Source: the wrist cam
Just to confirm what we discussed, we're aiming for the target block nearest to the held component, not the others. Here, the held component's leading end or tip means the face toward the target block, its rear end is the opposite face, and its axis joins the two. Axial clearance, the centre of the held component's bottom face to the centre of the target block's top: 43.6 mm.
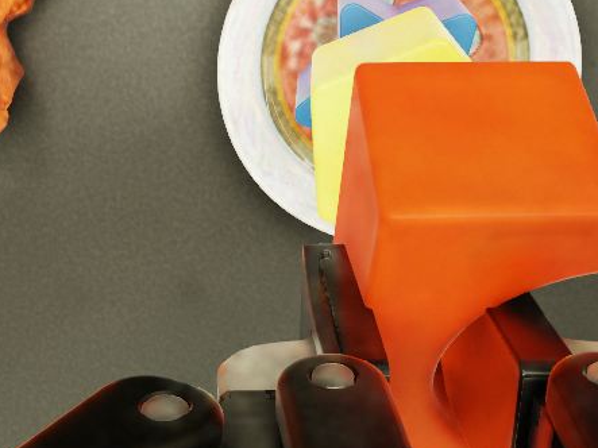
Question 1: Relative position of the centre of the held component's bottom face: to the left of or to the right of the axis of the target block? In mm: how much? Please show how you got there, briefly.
Leading end at (431, 221), target block at (410, 150)
Gap along the axis ≈ 43.6 mm
Pushed straight on, it lands at (414, 146)
Its miss has a component of 3.9 px right
Scale that way ≈ 5.53 px/mm
Offset = 3.9 / 5.53 = 0.7 mm
=> 0.7 mm right
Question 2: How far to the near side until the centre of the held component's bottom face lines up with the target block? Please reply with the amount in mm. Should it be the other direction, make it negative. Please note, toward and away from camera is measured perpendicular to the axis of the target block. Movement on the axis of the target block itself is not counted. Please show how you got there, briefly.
Leading end at (431, 221), target block at (410, 150)
Gap along the axis ≈ 43.6 mm
Pushed straight on, it lands at (414, 146)
Its miss has a component of 2.4 px to the near side
Scale that way ≈ 5.23 px/mm
Offset = 2.4 / 5.23 = 0.5 mm
=> -0.5
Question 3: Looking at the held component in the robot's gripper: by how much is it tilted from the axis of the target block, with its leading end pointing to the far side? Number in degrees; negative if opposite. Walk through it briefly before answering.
If it were straight, the held component would be seen about 19° from end-on
It's seen about 46° from end-on
Its rear end leans 46 - 19 = 27° to the far side, so its leading end points to the near side
=> -27
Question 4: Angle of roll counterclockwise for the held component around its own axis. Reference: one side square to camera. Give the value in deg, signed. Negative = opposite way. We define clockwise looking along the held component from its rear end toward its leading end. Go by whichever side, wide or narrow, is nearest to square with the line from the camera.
-17
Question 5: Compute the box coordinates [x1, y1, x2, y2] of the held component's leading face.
[318, 56, 576, 349]
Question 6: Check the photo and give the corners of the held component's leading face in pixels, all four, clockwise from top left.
(354, 58), (576, 56), (492, 348), (318, 349)
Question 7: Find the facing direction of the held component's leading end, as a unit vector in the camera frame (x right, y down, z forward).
[-0.01, -0.72, 0.69]
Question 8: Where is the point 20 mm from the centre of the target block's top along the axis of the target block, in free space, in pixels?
(417, 180)
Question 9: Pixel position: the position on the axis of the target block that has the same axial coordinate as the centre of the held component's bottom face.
(427, 225)
